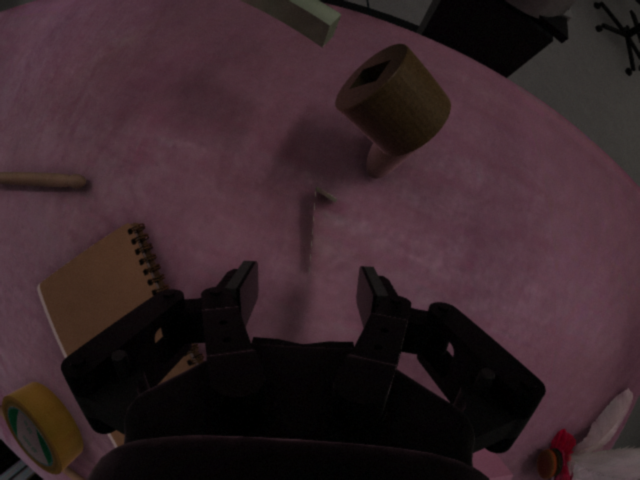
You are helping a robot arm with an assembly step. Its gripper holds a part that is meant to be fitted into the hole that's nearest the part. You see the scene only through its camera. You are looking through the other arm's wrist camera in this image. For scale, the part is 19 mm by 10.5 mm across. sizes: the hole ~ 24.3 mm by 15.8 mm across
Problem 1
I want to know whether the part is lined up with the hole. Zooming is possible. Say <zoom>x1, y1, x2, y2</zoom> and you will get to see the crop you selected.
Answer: <zoom>210, 0, 420, 210</zoom>
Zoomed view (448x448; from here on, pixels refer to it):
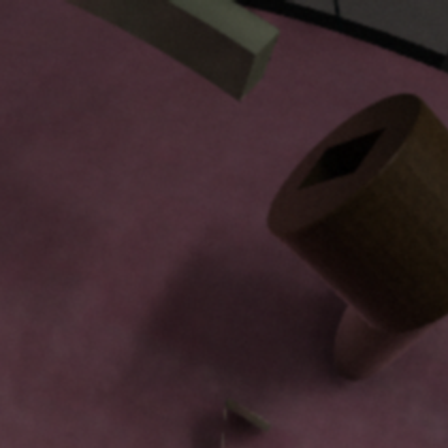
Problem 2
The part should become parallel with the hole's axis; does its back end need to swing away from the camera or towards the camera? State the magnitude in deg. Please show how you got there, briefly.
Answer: If it were straight, the part would be seen about 83° from end-on
It's seen about 102° from end-on
Its back end leans 102 - 83 = 19° away from the camera, so its leading end points towards the camera
Answer: 19° towards
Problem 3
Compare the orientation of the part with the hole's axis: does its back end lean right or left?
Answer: Left
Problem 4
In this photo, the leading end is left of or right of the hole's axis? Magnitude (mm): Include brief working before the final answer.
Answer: Leading end at (259, 67), hole at (339, 159)
Gap along the axis ≈ 29.2 mm
Pushed straight in, it lands at (349, 152)
Its miss has a component of 11.9 px right
Scale that way ≈ 4.1 px/mm
Offset = 11.9 / 4.1 = 2.9 mm
Answer: 2.9 mm right
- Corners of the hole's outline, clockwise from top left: (326, 148), (386, 127), (354, 172), (296, 190)
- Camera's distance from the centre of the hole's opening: 15.6 cm
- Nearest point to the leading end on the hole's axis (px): (249, 75)
